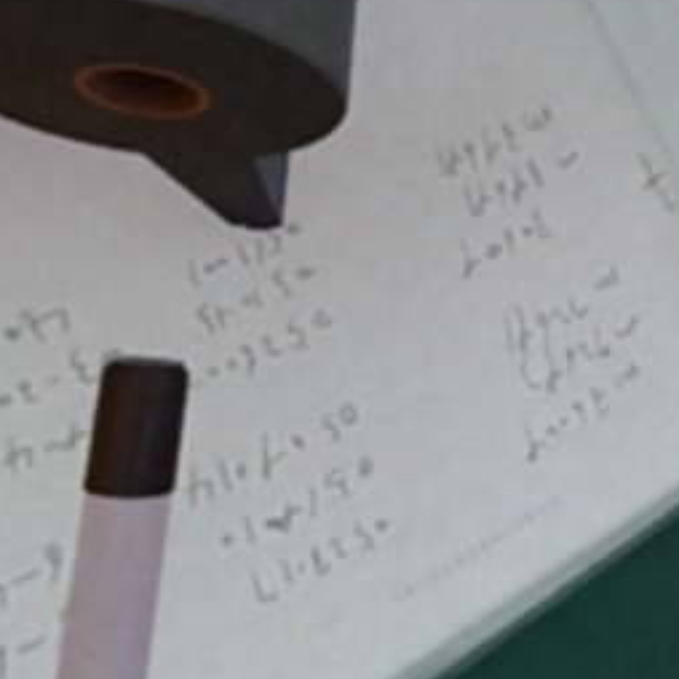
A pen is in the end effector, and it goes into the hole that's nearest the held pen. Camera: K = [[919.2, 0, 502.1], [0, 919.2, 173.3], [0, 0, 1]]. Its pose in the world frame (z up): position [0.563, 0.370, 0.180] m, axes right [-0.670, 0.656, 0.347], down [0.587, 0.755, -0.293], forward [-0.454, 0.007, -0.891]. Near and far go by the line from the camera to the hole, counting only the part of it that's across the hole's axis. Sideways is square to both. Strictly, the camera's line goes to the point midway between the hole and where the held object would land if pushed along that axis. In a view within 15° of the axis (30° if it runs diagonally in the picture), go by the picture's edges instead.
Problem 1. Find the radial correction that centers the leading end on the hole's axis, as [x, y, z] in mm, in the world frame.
[3.0, -3.1, -0.5]

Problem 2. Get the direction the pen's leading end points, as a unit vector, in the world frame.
[-0.70, -0.68, 0.23]

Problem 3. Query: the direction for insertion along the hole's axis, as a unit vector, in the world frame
[-0.72, -0.70, 0.00]

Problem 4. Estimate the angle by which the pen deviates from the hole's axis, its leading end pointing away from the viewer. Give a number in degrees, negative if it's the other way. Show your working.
If it were straight, the pen would be seen about 84° from end-on
It's seen about 97° from end-on
Its rear end leans 97 - 84 = 13° away from the viewer, so its leading end points toward the viewer
=> -13
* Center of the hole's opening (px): [143, 92]
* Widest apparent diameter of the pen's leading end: 89 px
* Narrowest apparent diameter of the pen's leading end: 10 px
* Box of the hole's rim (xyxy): [84, 69, 200, 113]
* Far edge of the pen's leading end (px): [147, 356]
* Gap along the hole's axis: 27.9 mm
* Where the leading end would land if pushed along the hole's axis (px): [186, 97]
